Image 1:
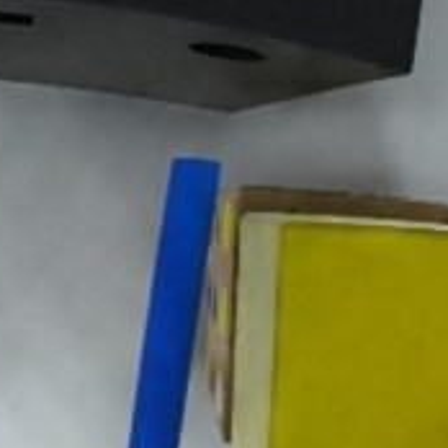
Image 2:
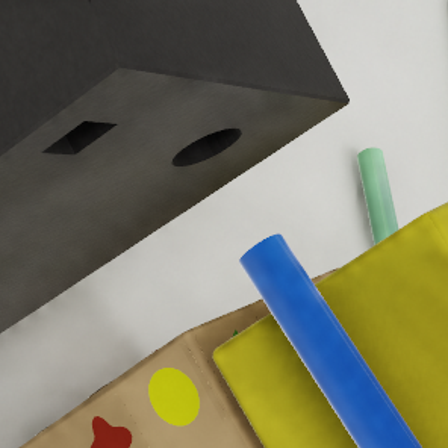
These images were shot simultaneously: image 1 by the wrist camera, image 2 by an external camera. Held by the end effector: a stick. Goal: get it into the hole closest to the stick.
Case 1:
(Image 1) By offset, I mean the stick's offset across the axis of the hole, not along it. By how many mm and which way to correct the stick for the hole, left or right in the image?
2.2 mm right

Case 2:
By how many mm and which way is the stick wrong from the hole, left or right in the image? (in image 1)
2.2 mm left

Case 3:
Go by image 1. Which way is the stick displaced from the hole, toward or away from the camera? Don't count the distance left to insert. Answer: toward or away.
toward

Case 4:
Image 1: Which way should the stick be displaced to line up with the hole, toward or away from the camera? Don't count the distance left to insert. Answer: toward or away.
away

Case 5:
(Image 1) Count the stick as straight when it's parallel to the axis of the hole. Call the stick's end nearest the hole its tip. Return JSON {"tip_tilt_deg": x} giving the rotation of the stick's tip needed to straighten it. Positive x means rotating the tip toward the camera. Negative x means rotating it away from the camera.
{"tip_tilt_deg": 8}

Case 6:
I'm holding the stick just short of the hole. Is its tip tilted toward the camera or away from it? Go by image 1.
Away from the camera.

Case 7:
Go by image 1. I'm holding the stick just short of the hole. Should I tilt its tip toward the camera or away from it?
Toward the camera.
